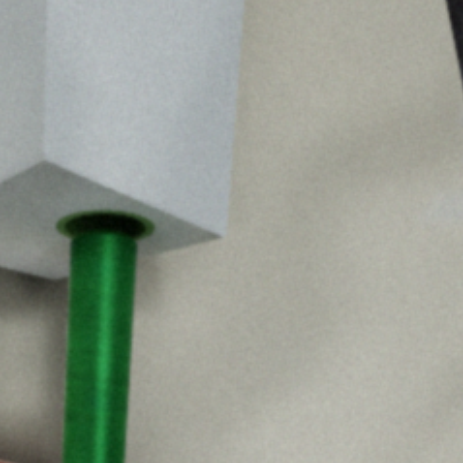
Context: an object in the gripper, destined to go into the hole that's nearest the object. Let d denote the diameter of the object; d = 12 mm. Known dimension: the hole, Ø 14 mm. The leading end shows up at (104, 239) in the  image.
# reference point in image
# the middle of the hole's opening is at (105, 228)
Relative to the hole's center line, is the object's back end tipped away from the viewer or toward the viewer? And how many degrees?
toward, 1°
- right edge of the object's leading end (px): (138, 240)
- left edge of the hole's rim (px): (64, 227)
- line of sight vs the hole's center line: 72°
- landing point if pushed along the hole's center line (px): (104, 233)
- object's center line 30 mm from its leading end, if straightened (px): (96, 410)
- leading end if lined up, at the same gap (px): (104, 234)
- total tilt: 1°
